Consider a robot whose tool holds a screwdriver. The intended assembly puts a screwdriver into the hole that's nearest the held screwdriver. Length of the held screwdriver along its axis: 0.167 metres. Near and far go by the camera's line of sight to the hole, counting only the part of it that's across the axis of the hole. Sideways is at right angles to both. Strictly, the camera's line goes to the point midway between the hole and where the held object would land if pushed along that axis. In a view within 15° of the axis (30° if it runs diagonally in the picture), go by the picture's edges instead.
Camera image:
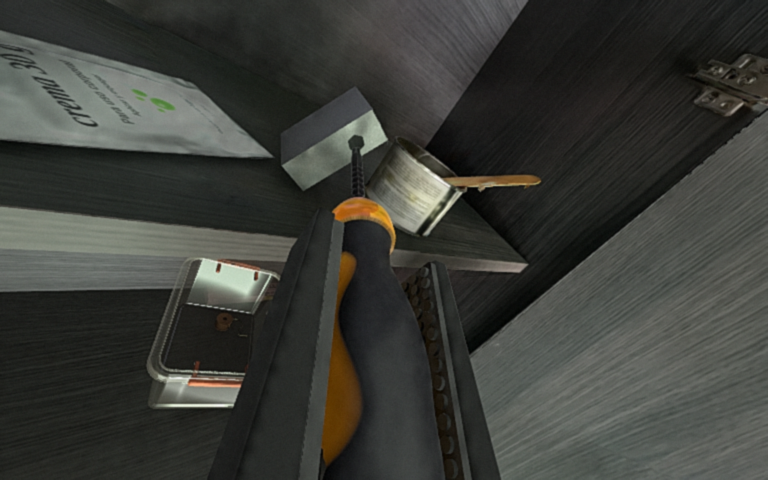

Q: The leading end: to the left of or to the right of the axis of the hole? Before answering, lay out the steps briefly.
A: Leading end at (356, 147), hole at (356, 143)
Gap along the axis ≈ 4.3 mm
Pushed straight in, it lands at (354, 144)
Its miss has a component of 2.0 px to the left
Scale that way ≈ 1.76 px/mm
Offset = 2.0 / 1.76 = 1.1 mm
Final answer: Left

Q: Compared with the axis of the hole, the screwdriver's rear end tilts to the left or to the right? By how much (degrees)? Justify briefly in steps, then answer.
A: Leading end at (356, 147)
50 mm back along its center line: (358, 197)
If it were straight, that would be at (378, 194)
The difference has a component of 19.6 px to the left
At about 2.31 px/mm, that's 19.6 / 2.31 = 8.5 mm
Its rear end leans asin(8.5 / 50) = 10° that way, so its leading end points to the right
Final answer: Left, 10 deg
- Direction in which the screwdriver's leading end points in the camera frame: [-0.08, -0.66, 0.74]
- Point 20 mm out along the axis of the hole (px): (363, 158)
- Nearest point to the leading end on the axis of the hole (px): (357, 146)
